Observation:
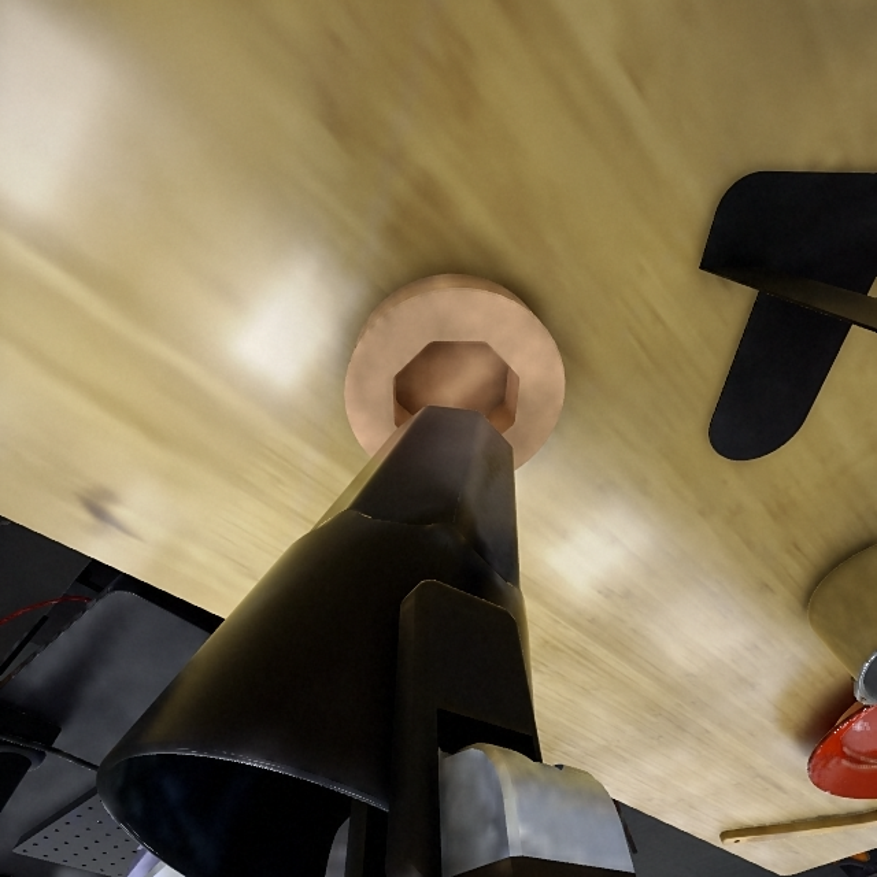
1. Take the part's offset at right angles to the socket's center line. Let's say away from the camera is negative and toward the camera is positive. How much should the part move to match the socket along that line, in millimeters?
+15 mm
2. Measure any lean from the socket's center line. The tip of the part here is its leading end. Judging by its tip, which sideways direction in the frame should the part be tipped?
Left
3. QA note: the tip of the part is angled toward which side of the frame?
Right
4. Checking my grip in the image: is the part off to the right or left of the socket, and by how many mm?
Left, 6 mm
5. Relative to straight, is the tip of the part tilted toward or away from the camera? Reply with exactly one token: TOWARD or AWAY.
AWAY
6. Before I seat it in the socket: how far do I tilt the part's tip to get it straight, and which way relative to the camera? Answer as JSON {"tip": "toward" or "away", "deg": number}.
{"tip": "toward", "deg": 3}
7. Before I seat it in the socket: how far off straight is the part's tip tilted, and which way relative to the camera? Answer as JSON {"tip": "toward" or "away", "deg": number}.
{"tip": "away", "deg": 3}
